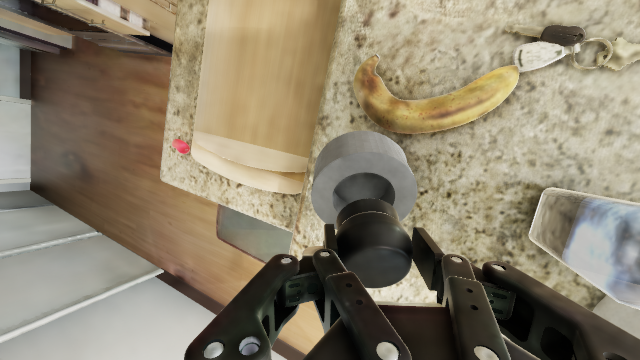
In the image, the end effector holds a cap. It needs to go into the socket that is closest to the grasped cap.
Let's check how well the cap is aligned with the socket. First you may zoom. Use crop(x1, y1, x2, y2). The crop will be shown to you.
crop(270, 140, 440, 310)
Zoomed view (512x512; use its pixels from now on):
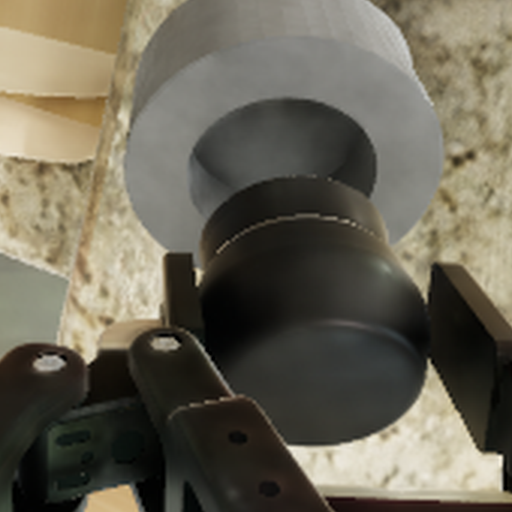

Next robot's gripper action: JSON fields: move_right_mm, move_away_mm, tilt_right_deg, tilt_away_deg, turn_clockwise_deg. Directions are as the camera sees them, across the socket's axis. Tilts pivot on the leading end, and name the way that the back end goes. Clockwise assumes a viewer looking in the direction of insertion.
{"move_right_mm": -0.1, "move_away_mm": 5.2, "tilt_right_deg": -1, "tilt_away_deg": 1, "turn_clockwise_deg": 0}

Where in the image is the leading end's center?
[291, 248]

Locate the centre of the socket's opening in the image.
[280, 177]

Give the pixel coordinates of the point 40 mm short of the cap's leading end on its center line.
[316, 381]

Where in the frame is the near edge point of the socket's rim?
[268, 99]

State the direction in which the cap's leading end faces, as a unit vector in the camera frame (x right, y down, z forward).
[0.04, -0.55, 0.84]

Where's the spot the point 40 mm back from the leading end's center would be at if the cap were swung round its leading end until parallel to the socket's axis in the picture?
[313, 383]

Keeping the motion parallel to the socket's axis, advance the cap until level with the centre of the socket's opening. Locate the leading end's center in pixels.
[278, 163]
